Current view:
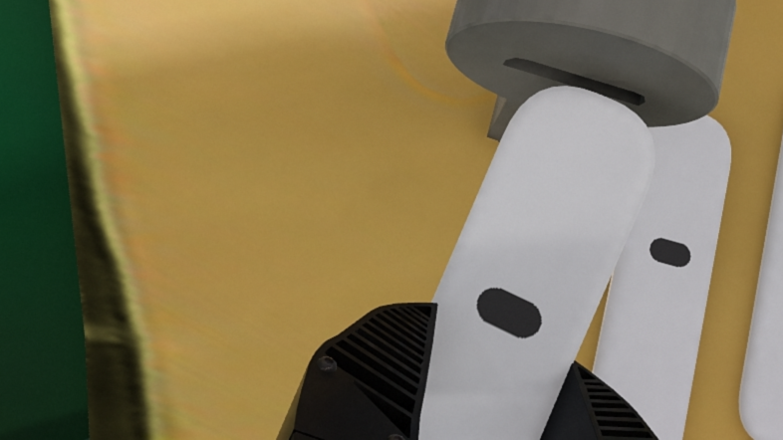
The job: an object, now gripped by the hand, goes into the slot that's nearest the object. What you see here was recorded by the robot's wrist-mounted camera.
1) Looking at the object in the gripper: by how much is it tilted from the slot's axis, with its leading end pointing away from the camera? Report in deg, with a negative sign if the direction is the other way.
-12
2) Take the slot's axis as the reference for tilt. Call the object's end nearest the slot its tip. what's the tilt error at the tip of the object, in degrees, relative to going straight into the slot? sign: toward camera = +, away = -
+12°
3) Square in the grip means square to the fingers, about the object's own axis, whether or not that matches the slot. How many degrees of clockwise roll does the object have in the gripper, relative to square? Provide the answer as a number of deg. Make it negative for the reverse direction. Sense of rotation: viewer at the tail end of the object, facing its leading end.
-18
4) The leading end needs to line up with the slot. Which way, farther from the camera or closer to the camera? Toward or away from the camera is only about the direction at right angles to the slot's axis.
Farther
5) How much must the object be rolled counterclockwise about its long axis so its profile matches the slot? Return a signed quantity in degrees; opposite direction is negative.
-15
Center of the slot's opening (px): [576, 80]
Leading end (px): [603, 95]
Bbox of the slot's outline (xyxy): [504, 58, 645, 105]
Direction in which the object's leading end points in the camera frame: [0.39, -0.92, -0.03]
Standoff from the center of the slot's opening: 7.8 mm
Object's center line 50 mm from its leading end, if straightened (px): [558, 291]
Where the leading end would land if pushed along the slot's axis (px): [609, 67]
